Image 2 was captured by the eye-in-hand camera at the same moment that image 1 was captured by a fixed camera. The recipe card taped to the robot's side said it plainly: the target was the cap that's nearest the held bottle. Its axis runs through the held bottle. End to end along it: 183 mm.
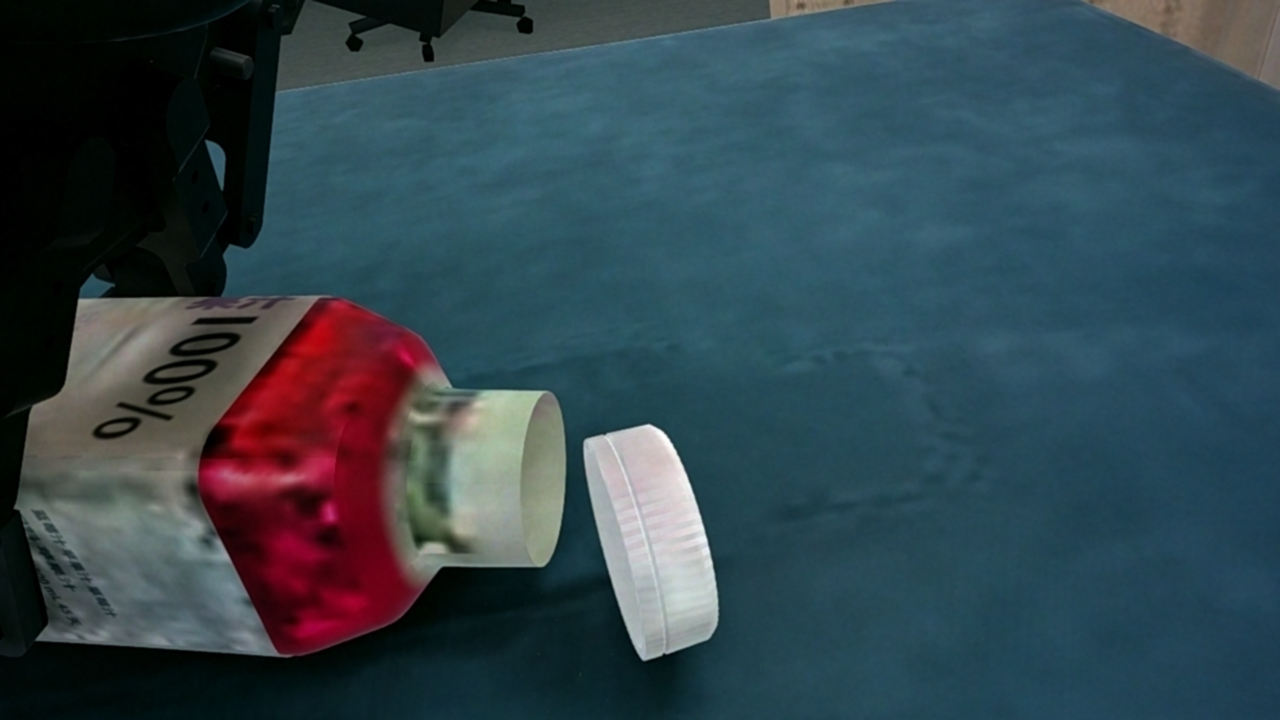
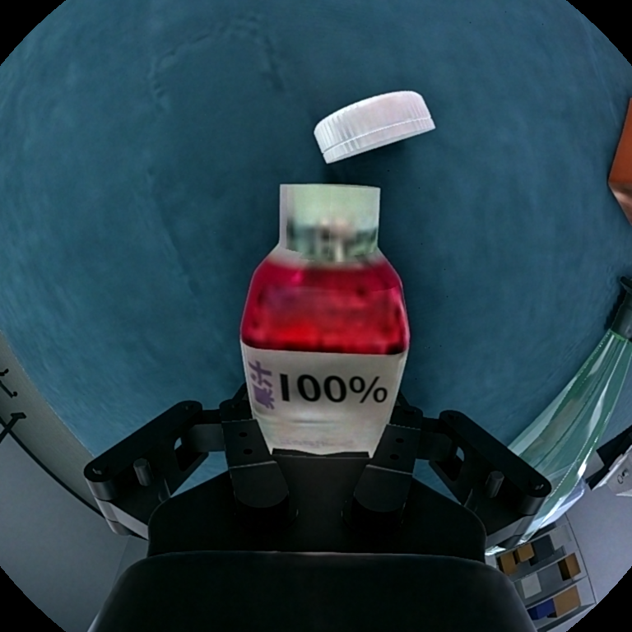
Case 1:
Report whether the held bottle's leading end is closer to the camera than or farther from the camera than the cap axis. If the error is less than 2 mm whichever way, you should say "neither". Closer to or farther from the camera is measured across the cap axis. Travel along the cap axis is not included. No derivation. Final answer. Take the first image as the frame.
Farther

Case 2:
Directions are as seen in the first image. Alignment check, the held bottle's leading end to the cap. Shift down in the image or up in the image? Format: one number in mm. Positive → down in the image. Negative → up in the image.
15

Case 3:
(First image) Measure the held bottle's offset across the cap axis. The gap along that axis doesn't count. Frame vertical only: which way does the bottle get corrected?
Toward the bottom

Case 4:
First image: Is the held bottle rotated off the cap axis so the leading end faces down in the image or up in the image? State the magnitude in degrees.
Down, 16 degrees

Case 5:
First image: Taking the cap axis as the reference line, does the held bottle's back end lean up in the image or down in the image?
Up

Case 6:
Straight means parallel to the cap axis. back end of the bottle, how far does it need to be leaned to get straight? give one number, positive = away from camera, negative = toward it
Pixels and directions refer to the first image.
-18°

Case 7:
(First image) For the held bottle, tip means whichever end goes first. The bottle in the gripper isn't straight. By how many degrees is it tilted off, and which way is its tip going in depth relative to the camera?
18°, tip toward the camera

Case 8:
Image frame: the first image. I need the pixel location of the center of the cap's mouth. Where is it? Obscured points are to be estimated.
(614, 547)

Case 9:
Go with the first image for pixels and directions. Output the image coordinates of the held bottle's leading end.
(547, 478)

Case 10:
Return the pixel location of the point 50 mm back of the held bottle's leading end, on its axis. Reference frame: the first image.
(304, 473)

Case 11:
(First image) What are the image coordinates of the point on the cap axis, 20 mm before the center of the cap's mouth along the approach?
(501, 578)

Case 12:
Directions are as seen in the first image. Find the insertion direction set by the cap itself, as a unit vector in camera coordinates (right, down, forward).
[0.96, -0.23, 0.17]

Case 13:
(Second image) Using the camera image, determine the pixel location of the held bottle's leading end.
(330, 184)

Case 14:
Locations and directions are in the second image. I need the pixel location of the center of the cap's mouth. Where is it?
(380, 143)

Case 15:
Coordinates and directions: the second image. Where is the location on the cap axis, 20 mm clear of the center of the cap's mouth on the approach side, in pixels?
(399, 196)

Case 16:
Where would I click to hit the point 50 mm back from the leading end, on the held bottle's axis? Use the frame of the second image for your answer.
(325, 314)

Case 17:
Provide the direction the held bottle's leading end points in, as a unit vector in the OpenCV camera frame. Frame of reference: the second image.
[0.02, -0.87, -0.49]

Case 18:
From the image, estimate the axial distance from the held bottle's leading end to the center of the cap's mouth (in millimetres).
8 mm

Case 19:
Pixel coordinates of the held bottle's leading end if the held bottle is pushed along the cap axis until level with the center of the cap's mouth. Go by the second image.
(321, 163)

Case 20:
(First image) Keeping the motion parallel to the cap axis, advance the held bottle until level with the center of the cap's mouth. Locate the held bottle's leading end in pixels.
(585, 468)
